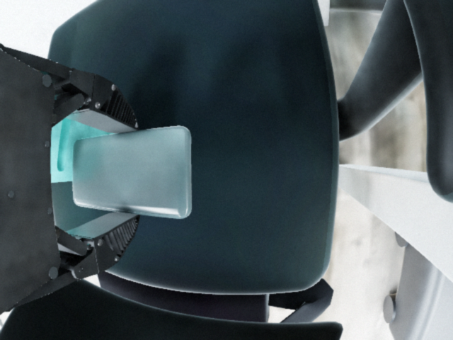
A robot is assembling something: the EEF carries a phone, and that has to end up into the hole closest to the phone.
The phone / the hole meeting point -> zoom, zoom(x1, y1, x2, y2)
zoom(30, 50, 250, 270)
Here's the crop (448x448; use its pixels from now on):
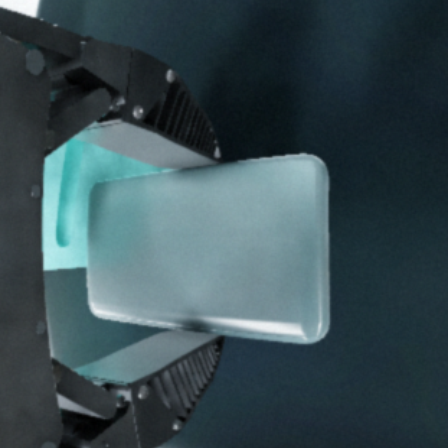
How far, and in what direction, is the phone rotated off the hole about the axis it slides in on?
2 degrees clockwise
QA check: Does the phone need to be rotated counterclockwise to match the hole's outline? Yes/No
Yes
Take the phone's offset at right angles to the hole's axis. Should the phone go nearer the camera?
Yes
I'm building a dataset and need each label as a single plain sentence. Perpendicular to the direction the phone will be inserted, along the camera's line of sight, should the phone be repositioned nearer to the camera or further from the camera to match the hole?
It should be repositioned nearer to the camera.
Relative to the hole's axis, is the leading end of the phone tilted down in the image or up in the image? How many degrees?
Down, 12°
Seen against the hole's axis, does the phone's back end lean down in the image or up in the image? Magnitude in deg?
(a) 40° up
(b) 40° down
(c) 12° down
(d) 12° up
d
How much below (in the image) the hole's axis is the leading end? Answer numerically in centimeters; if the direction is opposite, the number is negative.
2.9
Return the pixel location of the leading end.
(90, 249)
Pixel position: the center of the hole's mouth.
(70, 178)
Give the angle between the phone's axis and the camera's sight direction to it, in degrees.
35°
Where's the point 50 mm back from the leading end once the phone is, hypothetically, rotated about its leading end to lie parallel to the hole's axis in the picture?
(154, 273)
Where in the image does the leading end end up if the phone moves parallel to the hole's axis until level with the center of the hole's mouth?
(82, 246)
